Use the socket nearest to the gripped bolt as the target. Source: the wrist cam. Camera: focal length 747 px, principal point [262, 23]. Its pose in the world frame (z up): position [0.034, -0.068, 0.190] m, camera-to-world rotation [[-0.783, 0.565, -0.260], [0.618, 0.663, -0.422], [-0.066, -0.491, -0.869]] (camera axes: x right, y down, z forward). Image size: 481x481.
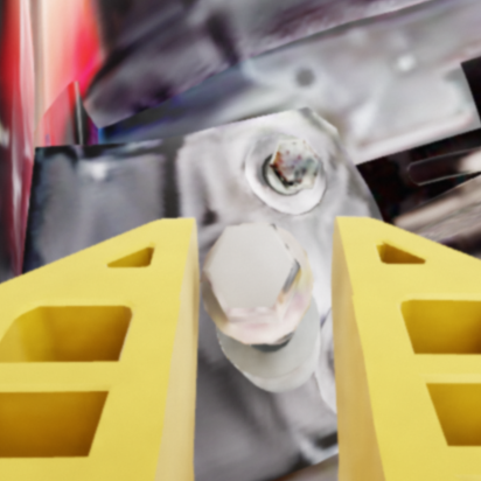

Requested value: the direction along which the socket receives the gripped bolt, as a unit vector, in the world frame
[0.00, 0.00, -1.00]

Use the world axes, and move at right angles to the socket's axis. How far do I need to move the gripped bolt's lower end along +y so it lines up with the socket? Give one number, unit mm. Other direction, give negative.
-0.8

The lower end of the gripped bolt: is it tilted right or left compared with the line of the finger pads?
Right

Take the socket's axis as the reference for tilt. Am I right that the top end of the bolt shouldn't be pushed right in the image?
No

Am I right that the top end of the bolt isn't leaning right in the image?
Yes

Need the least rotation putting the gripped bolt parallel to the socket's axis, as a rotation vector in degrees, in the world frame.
[-4, 0, 0]

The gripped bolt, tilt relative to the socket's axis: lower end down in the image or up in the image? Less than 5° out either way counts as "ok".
ok

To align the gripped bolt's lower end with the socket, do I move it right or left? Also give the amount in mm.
Left, 1.1 mm
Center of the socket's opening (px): [267, 320]
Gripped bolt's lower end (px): [274, 319]
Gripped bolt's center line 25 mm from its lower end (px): [254, 275]

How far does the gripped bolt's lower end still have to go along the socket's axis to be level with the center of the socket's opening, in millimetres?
Hard to tell when looking along the axis: probably 0 to 8 mm. A look from the side would help.
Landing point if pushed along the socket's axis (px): [274, 321]
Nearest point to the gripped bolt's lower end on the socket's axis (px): [266, 318]
